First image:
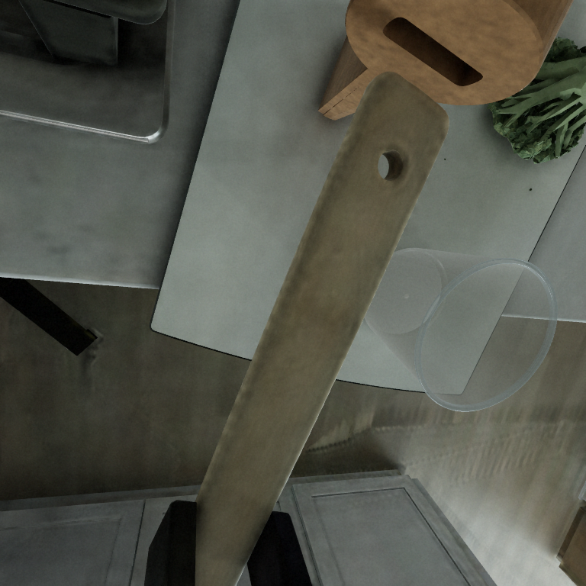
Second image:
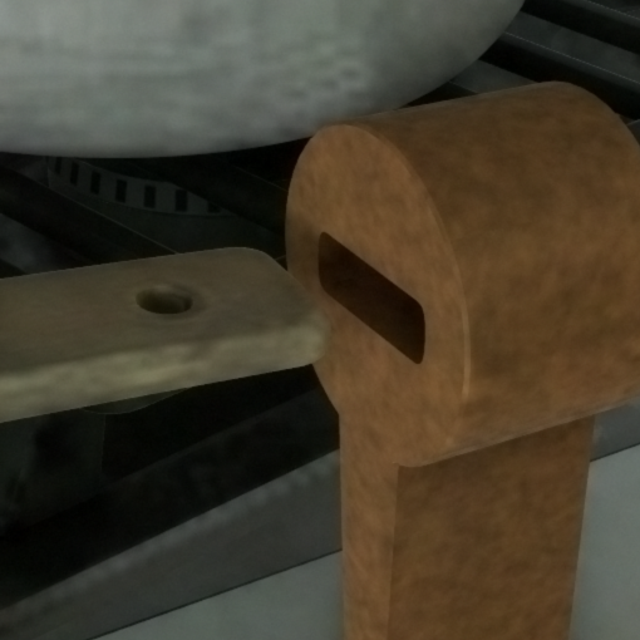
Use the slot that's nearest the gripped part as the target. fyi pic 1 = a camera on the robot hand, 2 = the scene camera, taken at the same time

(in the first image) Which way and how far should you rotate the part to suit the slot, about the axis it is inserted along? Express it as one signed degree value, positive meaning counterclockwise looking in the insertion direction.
+3°
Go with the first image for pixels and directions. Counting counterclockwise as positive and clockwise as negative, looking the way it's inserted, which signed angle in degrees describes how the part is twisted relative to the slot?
-3°
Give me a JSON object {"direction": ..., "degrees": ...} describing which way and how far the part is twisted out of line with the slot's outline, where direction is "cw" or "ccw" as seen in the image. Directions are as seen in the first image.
{"direction": "cw", "degrees": 3}
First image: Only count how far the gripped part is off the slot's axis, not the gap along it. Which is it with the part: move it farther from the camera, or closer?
Move it farther from the camera, 1.8 mm.
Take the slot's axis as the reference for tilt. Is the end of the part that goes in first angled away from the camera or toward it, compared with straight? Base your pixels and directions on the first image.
away
